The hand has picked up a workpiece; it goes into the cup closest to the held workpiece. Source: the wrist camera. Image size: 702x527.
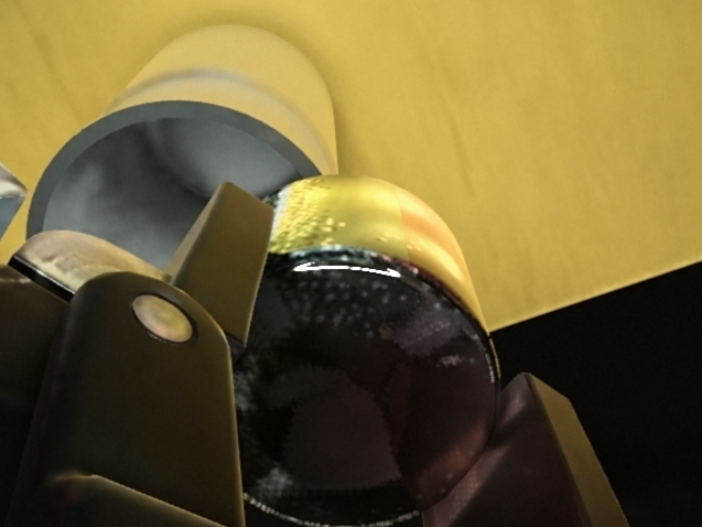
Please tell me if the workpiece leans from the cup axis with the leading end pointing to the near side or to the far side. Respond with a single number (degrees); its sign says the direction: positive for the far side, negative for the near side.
5
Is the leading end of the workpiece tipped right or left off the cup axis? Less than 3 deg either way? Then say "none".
none
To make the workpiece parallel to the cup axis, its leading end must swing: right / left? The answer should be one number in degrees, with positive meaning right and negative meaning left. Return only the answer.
-2
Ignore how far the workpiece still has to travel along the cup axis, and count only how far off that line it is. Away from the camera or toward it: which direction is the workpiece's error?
Toward the camera.
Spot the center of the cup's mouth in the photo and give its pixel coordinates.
(186, 255)
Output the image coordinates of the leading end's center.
(341, 292)
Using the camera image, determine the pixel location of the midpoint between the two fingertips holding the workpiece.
(350, 351)
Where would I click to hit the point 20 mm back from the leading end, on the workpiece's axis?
(340, 356)
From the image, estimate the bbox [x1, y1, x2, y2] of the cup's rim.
[43, 117, 330, 379]
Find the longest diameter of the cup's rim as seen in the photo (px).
290 px
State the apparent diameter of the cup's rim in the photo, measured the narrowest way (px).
258 px
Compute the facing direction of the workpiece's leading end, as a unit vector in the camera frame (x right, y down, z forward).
[0.07, -0.27, 0.96]
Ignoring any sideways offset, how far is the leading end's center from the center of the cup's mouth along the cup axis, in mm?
23.4 mm
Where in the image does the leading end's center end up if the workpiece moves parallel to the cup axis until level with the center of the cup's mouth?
(339, 228)
